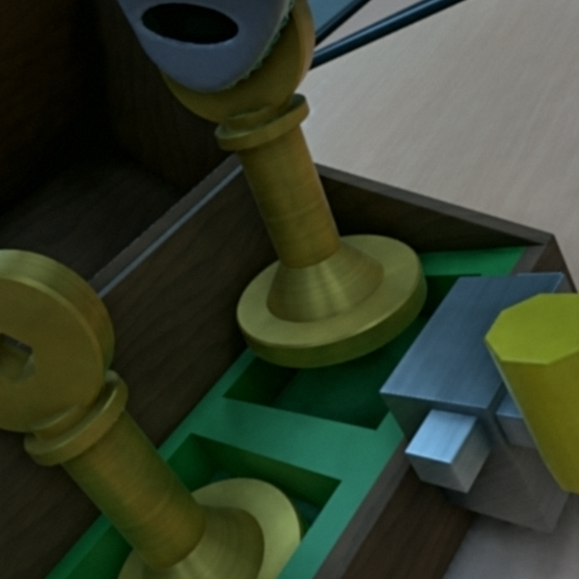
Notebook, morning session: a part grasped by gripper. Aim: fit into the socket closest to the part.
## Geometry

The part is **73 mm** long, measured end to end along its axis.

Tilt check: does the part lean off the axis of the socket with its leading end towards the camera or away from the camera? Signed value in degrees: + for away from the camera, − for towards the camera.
5

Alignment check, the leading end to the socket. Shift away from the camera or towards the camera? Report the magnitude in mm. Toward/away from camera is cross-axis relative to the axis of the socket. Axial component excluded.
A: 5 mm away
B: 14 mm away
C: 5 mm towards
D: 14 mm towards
C

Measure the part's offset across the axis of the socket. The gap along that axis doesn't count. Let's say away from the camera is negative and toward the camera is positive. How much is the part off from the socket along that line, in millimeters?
-5 mm

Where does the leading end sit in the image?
(331, 307)

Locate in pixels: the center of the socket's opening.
(344, 339)

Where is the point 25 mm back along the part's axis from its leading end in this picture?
(294, 208)

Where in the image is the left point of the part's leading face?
(246, 341)

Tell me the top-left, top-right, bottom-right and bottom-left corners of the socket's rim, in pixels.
(323, 278), (483, 273), (376, 431), (220, 397)

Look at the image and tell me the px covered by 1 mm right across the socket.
4.7

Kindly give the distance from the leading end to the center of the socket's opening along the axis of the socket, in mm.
6

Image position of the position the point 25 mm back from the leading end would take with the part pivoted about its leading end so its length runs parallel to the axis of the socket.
(276, 213)

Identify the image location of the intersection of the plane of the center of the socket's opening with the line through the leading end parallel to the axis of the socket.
(343, 327)
